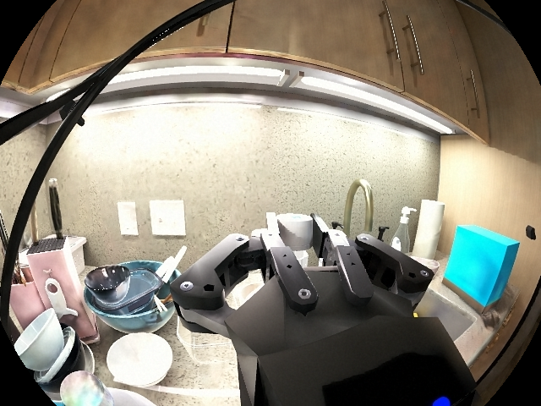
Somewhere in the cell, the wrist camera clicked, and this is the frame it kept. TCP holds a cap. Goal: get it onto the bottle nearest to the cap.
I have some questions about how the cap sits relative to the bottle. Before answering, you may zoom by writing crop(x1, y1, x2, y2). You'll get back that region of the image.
crop(230, 180, 330, 280)
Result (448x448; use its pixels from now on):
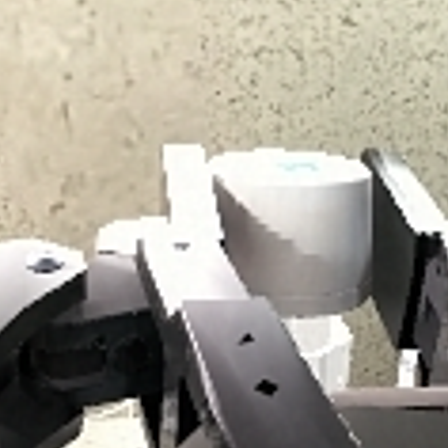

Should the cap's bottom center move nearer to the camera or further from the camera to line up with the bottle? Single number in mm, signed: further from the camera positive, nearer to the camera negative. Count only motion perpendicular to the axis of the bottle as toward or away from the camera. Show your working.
Bottom at [281, 288], bottle at [278, 327]
Gap along the axis ≈ 7.0 mm
Pushed straight on, it lands at [279, 323]
Its miss has a component of 4.0 px further from the camera
Scale that way ≈ 2.12 px/mm
Offset = 4.0 / 2.12 = 1.9 mm
=> -1.9

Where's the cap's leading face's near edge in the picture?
[279, 319]

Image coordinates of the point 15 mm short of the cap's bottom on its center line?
[286, 209]

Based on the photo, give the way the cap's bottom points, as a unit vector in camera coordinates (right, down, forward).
[-0.03, 0.99, 0.12]

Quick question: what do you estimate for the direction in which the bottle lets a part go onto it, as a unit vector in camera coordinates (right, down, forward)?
[-0.04, 0.99, 0.17]

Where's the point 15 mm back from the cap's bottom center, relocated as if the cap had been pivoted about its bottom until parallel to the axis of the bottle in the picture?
[287, 210]
